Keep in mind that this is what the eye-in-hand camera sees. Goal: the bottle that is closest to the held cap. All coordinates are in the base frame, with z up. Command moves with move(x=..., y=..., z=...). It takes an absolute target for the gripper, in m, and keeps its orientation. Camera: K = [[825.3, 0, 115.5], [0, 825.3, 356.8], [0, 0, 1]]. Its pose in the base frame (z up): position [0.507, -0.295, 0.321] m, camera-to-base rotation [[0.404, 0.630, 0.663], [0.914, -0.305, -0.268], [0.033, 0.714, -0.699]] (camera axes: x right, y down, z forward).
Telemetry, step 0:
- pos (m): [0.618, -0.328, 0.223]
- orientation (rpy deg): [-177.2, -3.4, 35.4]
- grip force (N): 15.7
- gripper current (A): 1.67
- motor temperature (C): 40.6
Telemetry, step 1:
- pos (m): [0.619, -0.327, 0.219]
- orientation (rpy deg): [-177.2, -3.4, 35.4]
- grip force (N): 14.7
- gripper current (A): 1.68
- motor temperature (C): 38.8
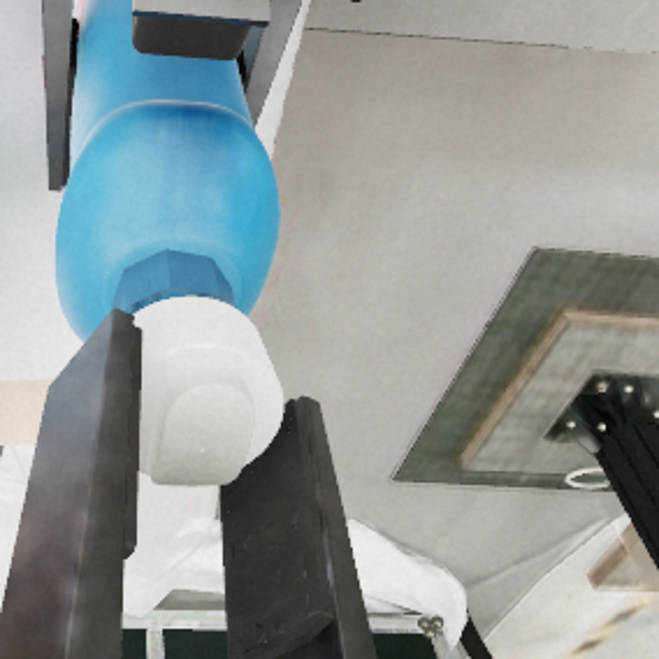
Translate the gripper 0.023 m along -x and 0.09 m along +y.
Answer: move(x=0.596, y=-0.237, z=0.219)
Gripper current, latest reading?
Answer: 1.68 A
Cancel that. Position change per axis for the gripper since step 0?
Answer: [0.001, 0.001, -0.004]
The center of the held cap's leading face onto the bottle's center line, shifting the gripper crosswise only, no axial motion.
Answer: move(x=0.624, y=-0.329, z=0.219)
